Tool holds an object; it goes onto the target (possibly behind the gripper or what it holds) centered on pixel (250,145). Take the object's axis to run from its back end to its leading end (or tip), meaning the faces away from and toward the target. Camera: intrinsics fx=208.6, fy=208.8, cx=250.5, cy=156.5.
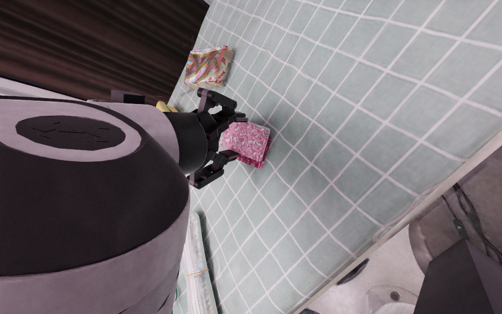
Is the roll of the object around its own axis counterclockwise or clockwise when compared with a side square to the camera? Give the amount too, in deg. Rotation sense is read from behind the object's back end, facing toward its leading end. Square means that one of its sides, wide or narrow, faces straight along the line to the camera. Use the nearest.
15° clockwise
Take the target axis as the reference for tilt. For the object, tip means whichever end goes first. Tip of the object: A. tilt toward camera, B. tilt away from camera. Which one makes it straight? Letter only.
A
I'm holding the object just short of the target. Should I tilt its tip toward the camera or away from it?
Toward the camera.
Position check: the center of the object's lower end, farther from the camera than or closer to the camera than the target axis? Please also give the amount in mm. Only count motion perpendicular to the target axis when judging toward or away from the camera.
Hard to tell from this view: probably between 7 mm closer and 4 mm farther. I'd look again from closer, or from another side.
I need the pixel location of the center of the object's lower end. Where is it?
[242, 143]
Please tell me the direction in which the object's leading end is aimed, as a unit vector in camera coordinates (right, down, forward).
[0.47, -0.03, 0.88]
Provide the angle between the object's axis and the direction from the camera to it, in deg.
30
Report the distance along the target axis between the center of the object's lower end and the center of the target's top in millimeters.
Unclear at this size: about 1 to 39 mm. A closer look would help.
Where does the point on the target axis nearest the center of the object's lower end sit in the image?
[242, 143]
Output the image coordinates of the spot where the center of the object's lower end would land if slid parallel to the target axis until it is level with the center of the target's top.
[250, 146]
